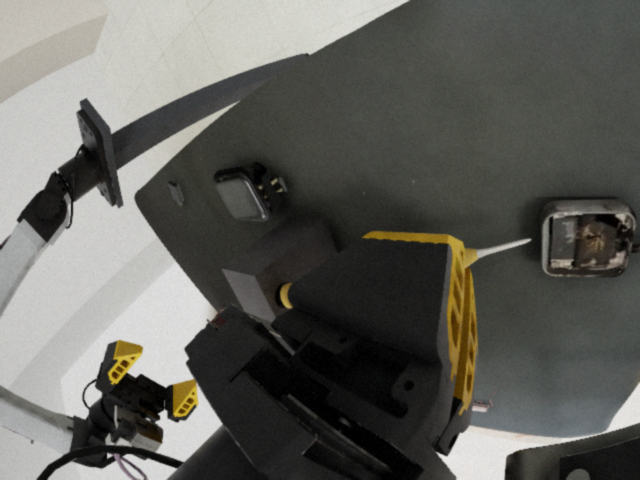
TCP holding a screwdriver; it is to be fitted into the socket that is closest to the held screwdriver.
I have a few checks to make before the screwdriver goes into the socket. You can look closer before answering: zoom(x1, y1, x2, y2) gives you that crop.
zoom(220, 250, 320, 350)
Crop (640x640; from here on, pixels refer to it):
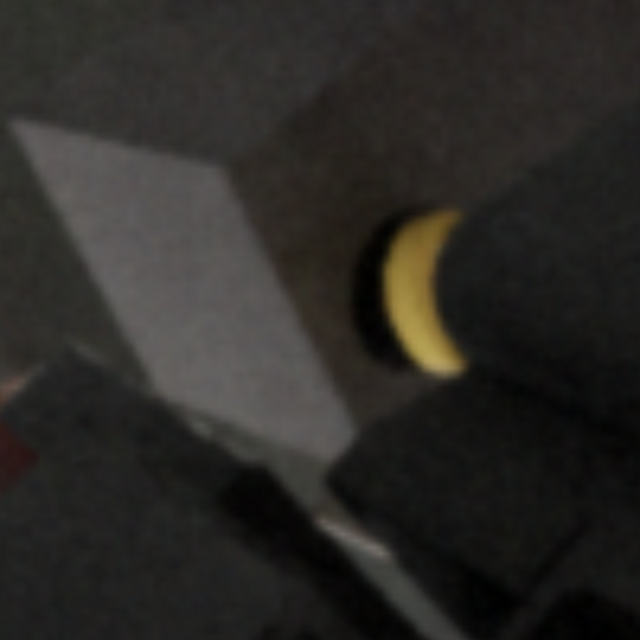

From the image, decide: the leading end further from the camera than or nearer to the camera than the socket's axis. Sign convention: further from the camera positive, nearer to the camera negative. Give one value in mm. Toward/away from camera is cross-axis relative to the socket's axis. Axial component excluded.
-2.7

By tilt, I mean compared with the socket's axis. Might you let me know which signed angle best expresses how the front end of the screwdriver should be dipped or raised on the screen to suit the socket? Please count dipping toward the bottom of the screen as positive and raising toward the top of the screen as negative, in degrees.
-19°

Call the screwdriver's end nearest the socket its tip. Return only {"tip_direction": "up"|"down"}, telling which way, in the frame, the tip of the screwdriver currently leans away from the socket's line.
{"tip_direction": "down"}
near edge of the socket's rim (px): (354, 272)
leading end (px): (428, 297)
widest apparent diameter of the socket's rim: 167 px
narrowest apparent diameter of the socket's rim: 119 px
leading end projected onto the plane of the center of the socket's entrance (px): (392, 287)

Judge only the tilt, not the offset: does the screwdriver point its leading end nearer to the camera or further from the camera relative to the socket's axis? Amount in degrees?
4° nearer
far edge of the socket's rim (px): (471, 302)
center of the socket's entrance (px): (414, 287)
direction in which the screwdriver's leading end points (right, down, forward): [-0.83, 0.25, 0.49]
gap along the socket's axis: 4.7 mm
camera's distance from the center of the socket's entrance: 17.3 cm
